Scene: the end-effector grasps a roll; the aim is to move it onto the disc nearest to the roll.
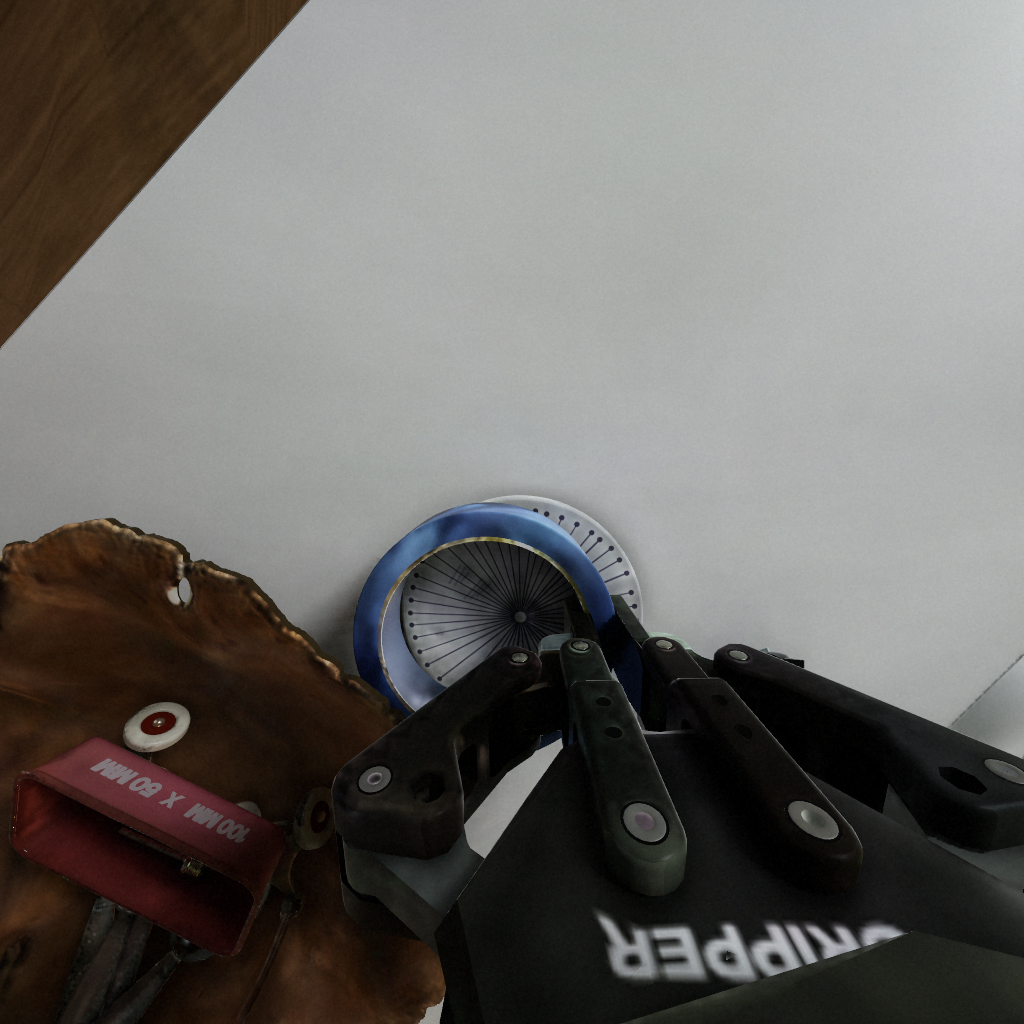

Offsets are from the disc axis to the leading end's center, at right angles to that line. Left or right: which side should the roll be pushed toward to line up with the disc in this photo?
right
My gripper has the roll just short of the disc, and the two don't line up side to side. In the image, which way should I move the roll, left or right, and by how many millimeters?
Right, 13.0 mm
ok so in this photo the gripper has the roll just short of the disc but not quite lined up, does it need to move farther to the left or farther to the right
farther to the right
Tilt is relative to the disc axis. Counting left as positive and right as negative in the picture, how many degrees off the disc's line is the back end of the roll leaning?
-4°
